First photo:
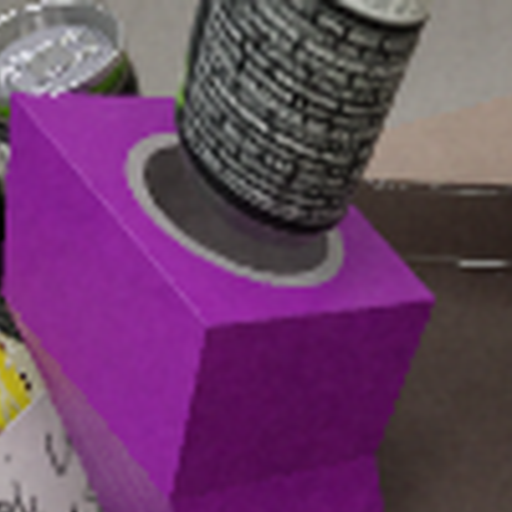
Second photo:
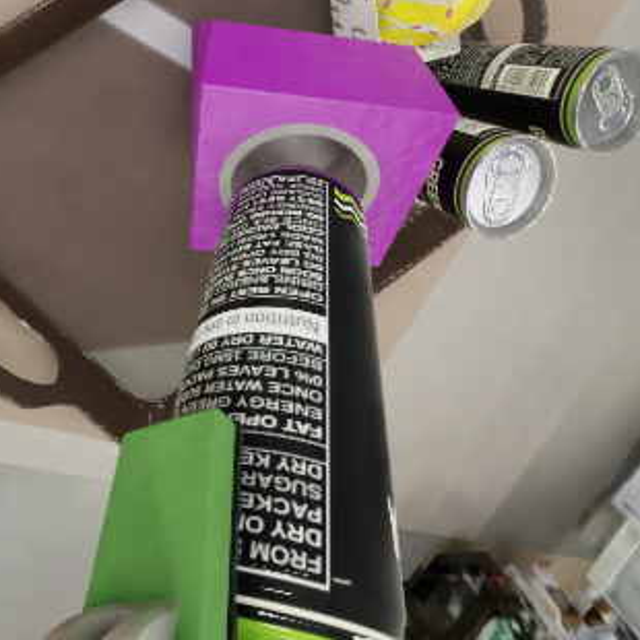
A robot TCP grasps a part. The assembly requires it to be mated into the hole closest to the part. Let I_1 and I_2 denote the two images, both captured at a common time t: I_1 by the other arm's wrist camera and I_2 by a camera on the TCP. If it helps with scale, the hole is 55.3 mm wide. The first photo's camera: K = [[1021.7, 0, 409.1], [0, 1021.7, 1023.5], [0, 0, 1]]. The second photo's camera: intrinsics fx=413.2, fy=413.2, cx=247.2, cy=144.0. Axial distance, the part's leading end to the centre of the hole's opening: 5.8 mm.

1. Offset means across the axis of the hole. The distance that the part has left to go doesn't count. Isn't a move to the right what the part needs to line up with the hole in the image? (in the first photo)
No
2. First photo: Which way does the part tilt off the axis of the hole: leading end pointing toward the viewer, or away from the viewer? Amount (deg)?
Away, 6°
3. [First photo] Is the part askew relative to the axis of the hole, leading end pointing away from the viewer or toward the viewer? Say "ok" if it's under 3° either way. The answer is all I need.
Away
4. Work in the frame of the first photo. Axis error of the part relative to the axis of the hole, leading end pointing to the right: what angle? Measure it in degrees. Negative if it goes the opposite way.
-5
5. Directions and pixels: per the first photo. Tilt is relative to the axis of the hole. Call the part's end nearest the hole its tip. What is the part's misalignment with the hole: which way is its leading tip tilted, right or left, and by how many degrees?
Left, 5 degrees
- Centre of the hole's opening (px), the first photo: (239, 208)
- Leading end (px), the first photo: (254, 188)
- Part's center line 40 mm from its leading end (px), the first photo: (303, 35)
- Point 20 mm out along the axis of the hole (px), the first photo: (256, 131)
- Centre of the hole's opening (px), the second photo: (298, 188)
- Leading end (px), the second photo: (295, 204)
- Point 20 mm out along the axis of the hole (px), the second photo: (302, 226)
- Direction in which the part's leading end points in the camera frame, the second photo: [0.15, -0.60, 0.79]
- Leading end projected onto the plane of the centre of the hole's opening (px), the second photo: (294, 193)
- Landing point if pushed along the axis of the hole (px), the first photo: (249, 210)
